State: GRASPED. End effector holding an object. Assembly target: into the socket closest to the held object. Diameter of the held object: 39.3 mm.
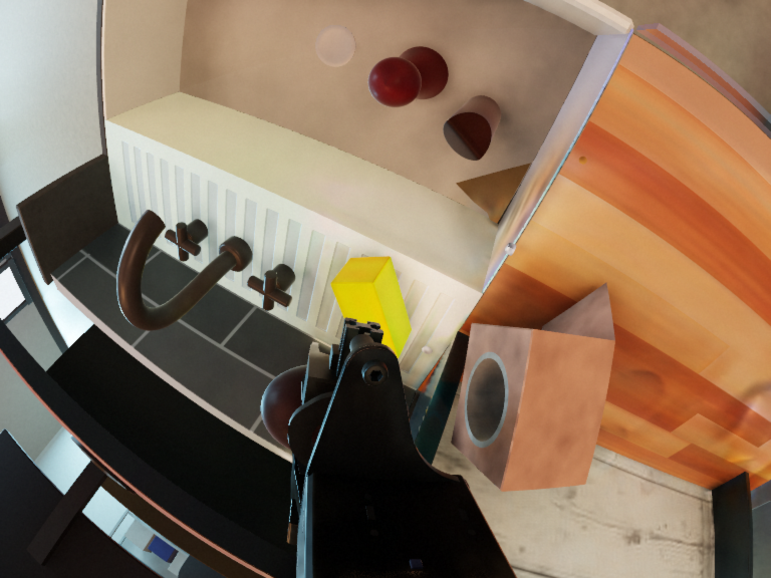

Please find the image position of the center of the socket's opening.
[484, 399]
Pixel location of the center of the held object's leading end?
[407, 413]
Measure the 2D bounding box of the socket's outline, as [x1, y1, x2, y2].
[467, 358, 504, 441]
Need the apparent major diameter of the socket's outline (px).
84 px
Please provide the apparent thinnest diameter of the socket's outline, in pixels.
37 px
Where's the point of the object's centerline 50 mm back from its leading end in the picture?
[289, 408]
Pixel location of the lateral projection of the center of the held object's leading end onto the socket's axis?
[405, 392]
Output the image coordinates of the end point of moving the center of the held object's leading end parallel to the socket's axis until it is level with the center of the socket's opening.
[490, 419]
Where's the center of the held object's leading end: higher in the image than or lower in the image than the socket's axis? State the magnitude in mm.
Lower, 9.2 mm
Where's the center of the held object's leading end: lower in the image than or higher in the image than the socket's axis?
Lower
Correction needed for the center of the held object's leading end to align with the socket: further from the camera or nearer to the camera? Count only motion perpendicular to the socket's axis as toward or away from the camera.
Further
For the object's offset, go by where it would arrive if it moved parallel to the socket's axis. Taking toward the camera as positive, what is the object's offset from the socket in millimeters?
7.9 mm
